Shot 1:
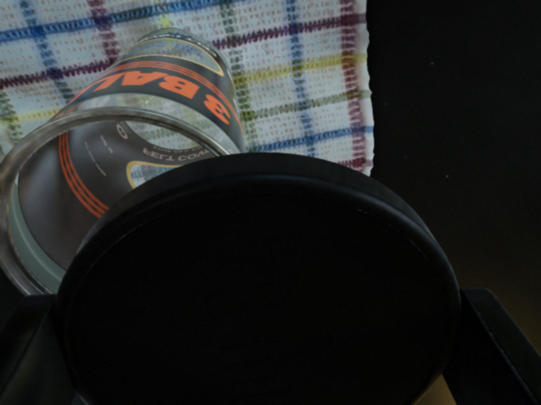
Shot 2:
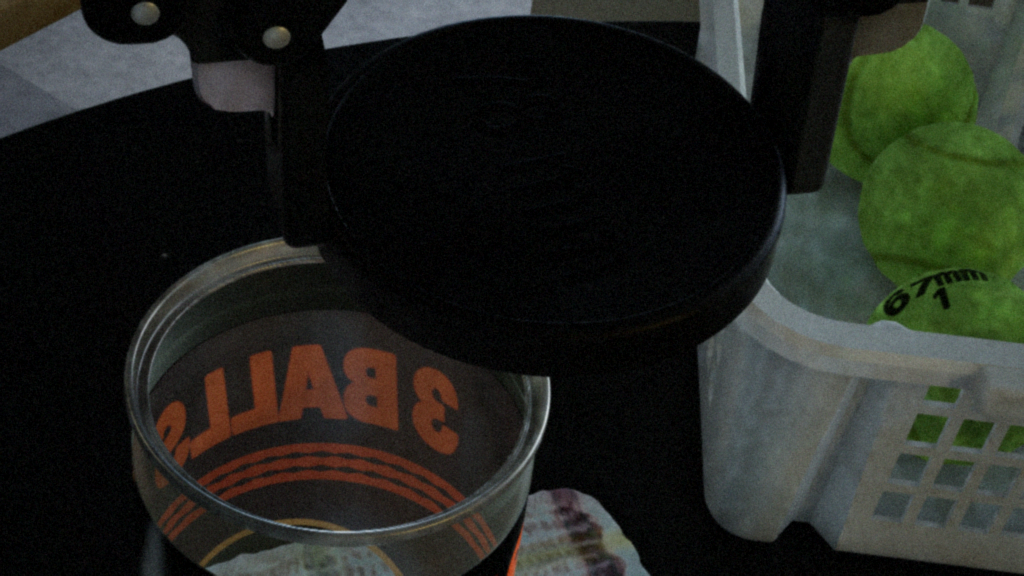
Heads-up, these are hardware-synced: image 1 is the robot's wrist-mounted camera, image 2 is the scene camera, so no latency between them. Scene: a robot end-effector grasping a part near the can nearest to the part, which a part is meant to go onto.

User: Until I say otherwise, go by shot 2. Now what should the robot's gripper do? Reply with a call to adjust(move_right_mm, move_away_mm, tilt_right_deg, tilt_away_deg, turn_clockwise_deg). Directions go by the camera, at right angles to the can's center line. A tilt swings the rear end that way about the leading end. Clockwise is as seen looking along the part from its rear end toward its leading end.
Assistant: adjust(-31.2, -9.7, 3, 4, 0)
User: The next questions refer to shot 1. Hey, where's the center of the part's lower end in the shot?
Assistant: x=260, y=320
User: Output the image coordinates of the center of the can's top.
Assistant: x=131, y=239
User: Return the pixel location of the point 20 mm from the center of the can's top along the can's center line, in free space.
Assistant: x=118, y=284
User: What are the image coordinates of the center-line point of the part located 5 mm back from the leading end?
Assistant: x=261, y=338
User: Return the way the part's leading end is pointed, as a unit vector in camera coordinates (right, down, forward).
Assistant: [-0.06, -0.51, 0.86]
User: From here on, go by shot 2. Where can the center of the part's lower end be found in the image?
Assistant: x=544, y=200
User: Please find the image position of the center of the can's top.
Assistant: x=340, y=371
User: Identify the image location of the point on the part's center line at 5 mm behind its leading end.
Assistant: x=546, y=178
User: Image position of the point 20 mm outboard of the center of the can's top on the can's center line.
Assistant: x=346, y=289
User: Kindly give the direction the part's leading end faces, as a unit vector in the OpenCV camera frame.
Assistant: [-0.06, 0.69, 0.72]
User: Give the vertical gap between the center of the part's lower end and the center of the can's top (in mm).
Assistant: 36.7 mm
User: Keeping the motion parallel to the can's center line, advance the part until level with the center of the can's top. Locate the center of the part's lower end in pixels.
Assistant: x=518, y=355
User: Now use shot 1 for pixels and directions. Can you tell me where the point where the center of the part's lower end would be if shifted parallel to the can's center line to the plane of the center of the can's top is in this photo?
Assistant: x=247, y=230
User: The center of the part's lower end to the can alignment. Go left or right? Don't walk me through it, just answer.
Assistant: left
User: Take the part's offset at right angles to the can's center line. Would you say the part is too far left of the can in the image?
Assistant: No
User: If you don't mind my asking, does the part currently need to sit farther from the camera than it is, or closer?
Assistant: farther
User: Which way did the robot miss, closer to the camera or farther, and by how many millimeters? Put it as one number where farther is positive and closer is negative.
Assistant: -5.3 mm
